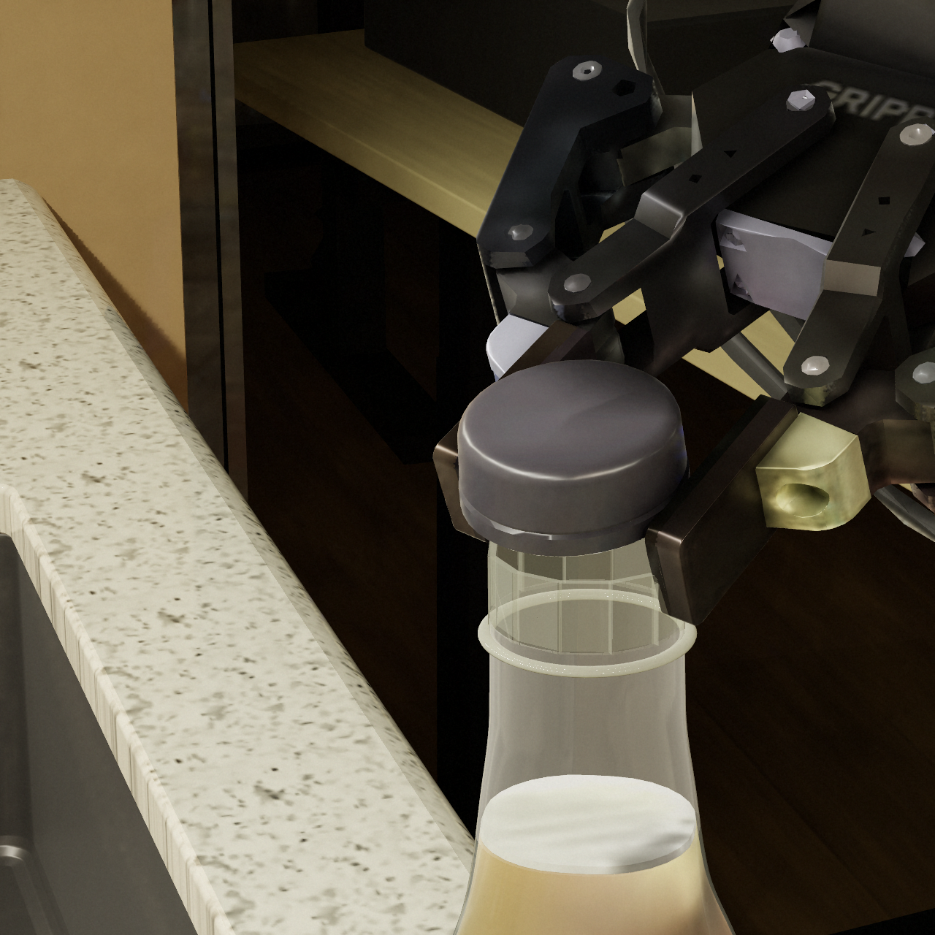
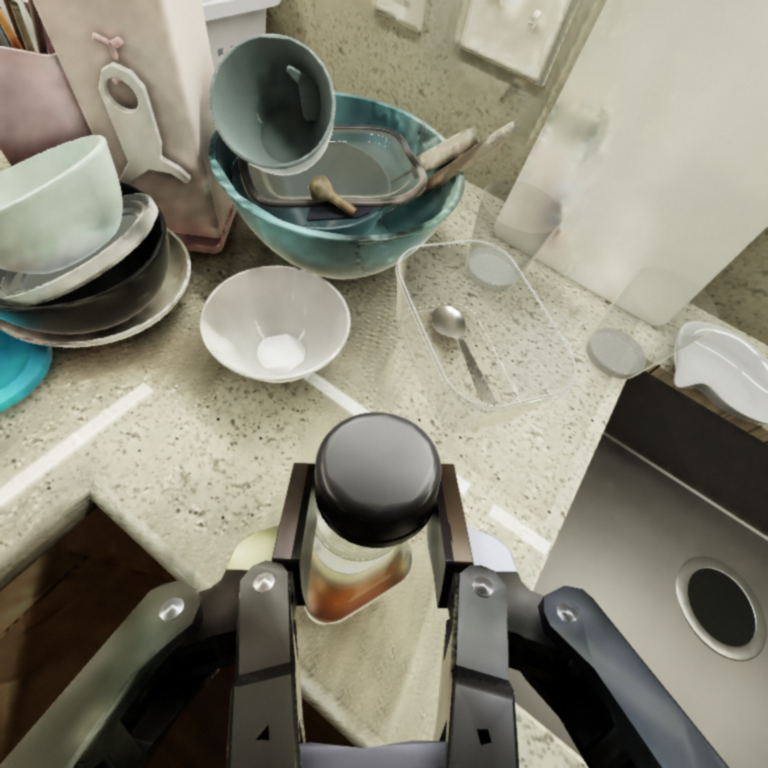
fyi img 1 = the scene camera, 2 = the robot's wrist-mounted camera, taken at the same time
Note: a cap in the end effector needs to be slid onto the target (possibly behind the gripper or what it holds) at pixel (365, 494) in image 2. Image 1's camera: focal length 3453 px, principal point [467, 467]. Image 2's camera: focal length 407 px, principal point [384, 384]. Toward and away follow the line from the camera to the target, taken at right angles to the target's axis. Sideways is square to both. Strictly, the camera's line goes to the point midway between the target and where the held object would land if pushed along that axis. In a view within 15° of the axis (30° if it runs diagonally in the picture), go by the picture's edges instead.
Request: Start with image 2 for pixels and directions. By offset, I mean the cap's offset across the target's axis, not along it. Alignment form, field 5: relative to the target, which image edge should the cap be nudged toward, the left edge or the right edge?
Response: Left edge
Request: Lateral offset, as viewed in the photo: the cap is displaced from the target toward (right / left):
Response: Right
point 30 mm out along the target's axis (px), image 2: [377, 465]
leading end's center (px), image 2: [375, 486]
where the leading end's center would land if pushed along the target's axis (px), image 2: [372, 494]
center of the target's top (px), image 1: [586, 547]
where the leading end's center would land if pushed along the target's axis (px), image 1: [575, 545]
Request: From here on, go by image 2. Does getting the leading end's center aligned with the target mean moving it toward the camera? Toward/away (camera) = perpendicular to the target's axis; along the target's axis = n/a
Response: yes
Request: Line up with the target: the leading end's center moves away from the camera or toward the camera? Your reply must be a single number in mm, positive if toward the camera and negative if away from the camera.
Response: 0.9
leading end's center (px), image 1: [575, 491]
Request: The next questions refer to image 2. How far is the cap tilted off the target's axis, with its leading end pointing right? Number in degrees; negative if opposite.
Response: 9
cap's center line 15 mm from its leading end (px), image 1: [569, 418]
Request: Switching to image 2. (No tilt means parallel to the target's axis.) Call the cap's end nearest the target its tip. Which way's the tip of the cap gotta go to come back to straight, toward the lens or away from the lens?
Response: Away
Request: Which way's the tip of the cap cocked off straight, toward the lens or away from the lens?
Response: Toward
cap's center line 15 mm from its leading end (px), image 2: [378, 460]
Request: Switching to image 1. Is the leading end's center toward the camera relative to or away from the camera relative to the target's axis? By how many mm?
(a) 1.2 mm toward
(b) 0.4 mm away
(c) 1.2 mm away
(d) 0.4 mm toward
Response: c
